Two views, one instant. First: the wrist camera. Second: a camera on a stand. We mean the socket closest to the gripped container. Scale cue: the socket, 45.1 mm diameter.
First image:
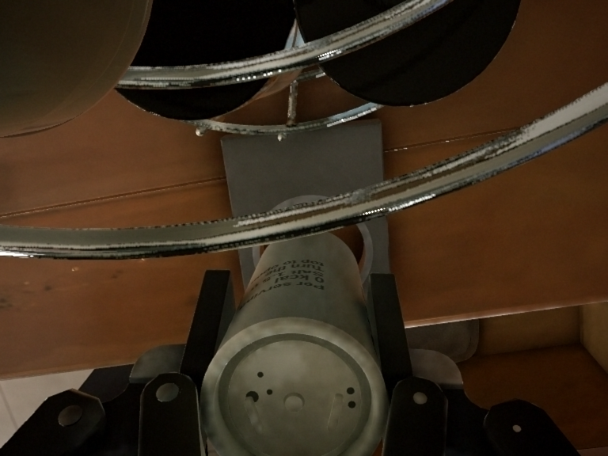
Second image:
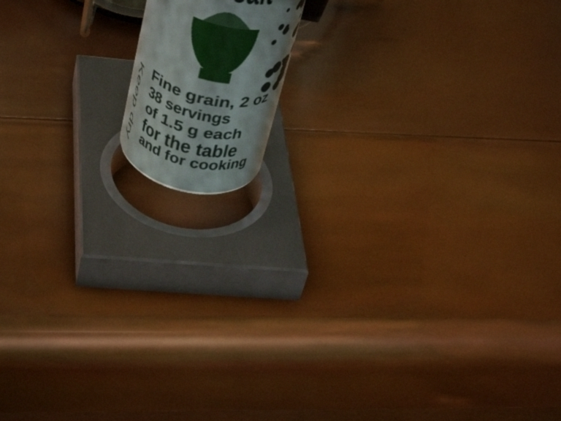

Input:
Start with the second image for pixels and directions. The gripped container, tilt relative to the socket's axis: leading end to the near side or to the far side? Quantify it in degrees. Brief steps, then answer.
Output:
If it were straight, the gripped container would be seen about 49° from end-on
It's seen about 55° from end-on
Its rear end leans 55 - 49 = 6° to the far side, so its leading end points to the near side
So: 6° to the near side
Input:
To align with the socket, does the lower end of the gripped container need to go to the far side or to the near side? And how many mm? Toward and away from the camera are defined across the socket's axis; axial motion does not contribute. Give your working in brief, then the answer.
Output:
The second image: leading end at (190, 151), socket at (187, 175)
The first image: leading end at (308, 276), socket at (312, 253)
Let g be the gap along the axis, d the offset away from the second image's camera, and s the offset to the right in the second image
s ≈ -0.6 mm
In the second image it looks 6.8 mm out along the axis: 0.74 g + 0.67 d = 6.8
In the first image it looks 9.4 mm out along the axis: 0.35 g - 0.94 d + 0.01 s = 9.4
Solving: g = 13.6 mm, d = -4.9 mm
So: 4.9 mm to the far side
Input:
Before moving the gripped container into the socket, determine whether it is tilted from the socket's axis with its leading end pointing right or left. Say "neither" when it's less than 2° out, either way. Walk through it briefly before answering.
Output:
Leading end at (190, 151)
30 mm back along its center line: (211, 64)
If it were straight, that would be at (209, 70)
The difference has a component of 0.8 px right
At about 3.67 px/mm, that's 0.8 / 3.67 = 0.2 mm
Its rear end leans asin(0.2 / 30) = 0° that way
So: neither
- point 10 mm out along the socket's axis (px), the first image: (311, 262)
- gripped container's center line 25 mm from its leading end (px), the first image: (306, 298)
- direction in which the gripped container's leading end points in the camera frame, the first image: [0.04, -0.21, 0.98]
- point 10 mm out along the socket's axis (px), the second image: (192, 150)
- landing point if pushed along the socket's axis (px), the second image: (182, 185)
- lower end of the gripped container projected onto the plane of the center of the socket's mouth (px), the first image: (309, 264)
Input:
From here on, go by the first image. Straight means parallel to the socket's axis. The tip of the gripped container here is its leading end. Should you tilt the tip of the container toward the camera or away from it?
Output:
toward
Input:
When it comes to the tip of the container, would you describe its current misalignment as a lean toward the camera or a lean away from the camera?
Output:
Away
